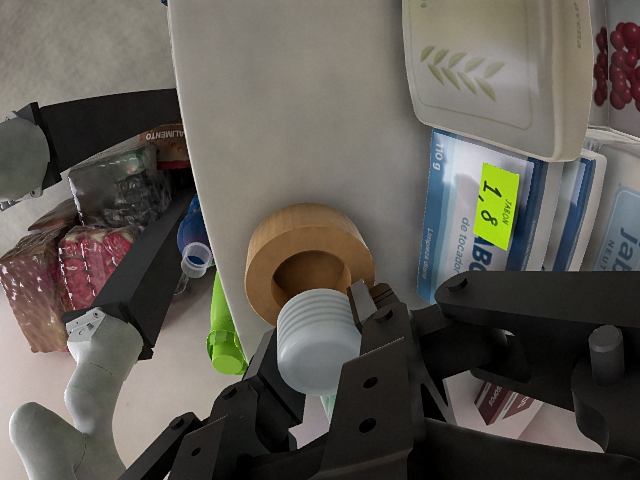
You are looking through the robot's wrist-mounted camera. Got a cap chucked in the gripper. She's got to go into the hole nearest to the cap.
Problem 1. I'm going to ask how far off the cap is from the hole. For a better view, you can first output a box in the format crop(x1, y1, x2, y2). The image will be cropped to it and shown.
crop(230, 190, 460, 420)
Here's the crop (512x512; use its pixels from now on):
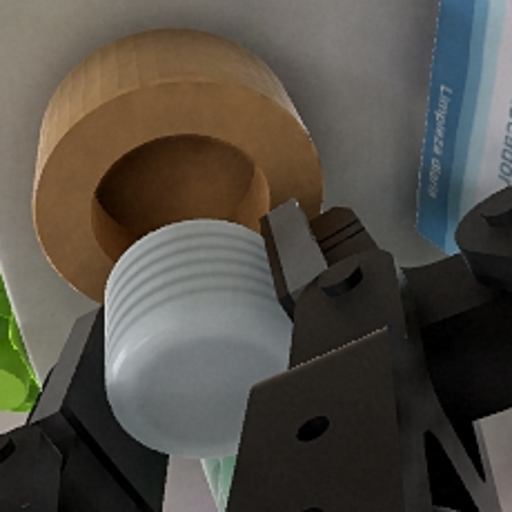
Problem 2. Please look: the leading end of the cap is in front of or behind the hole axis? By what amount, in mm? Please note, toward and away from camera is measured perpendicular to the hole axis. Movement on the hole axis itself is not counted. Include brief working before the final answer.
Leading end at [198, 300], hole at [181, 213]
Gap along the axis ≈ 14.6 mm
Pushed straight in, it lands at [187, 244]
Its miss has a component of 31.9 px away from the viewer
Scale that way ≈ 4.54 px/mm
Offset = 31.9 / 4.54 = 7.0 mm
Final answer: behind, 7.0 mm
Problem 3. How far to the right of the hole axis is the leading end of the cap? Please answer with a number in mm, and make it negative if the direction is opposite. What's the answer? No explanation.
0.1
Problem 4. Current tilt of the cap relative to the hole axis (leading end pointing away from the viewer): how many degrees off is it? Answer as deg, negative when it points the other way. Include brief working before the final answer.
Leading end at [198, 300]
20 mm back along its center line: [213, 383]
If it were straight, that would be at [217, 394]
The difference has a component of 10.3 px toward the viewer
At about 4.47 px/mm, that's 10.3 / 4.47 = 2.3 mm
Its tail end leans asin(2.3 / 20) = 7° that way, so its leading end points away from the viewer
Final answer: 7
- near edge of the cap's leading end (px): [183, 220]
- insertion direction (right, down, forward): [-0.13, -0.46, 0.88]
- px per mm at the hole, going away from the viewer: 4.7
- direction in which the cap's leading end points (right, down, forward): [-0.10, -0.36, 0.93]
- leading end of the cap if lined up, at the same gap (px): [191, 268]
